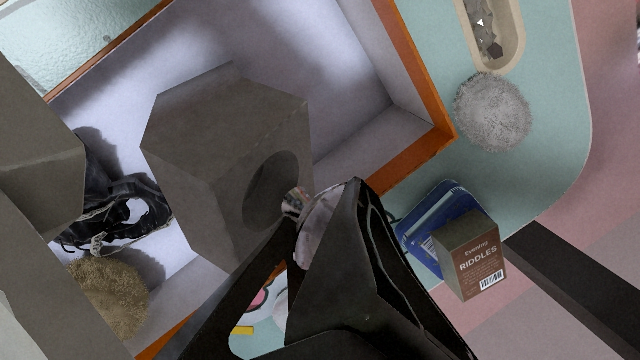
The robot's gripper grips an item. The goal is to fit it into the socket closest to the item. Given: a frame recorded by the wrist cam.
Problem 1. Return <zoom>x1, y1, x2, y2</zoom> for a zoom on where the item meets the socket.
<zoom>190, 120, 360, 290</zoom>
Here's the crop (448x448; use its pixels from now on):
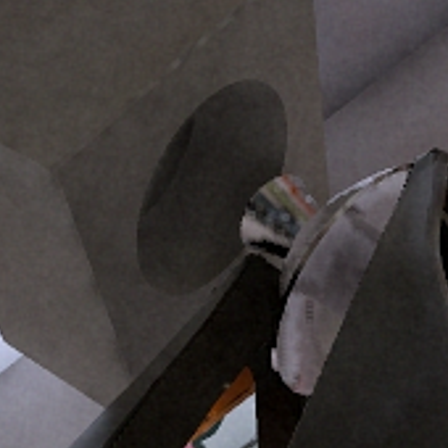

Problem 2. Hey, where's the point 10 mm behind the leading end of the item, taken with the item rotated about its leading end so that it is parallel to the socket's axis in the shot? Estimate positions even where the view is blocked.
(324,237)

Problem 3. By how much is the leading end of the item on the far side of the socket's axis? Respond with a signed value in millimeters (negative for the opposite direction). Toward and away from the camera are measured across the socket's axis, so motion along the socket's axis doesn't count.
+0.5

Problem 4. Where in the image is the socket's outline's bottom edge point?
(164,295)

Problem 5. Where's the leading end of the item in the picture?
(269,210)

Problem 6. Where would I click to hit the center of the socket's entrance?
(218,189)

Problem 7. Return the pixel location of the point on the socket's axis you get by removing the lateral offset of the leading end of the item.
(266,213)

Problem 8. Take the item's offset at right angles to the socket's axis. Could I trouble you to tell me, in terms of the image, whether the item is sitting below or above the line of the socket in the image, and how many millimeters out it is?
Above, 0.7 mm

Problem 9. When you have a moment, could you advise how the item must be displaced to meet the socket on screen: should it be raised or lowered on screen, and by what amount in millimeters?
Lowered, 0.7 mm

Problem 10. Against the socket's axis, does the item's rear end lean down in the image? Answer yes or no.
Yes

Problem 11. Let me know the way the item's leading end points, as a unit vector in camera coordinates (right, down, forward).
[-0.71, -0.44, 0.55]

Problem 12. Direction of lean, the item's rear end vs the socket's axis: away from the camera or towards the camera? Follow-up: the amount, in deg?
8° towards

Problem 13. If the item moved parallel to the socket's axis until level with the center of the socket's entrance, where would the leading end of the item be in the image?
(221,186)

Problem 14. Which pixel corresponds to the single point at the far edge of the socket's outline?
(265,212)

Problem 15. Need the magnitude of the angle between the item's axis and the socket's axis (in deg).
11
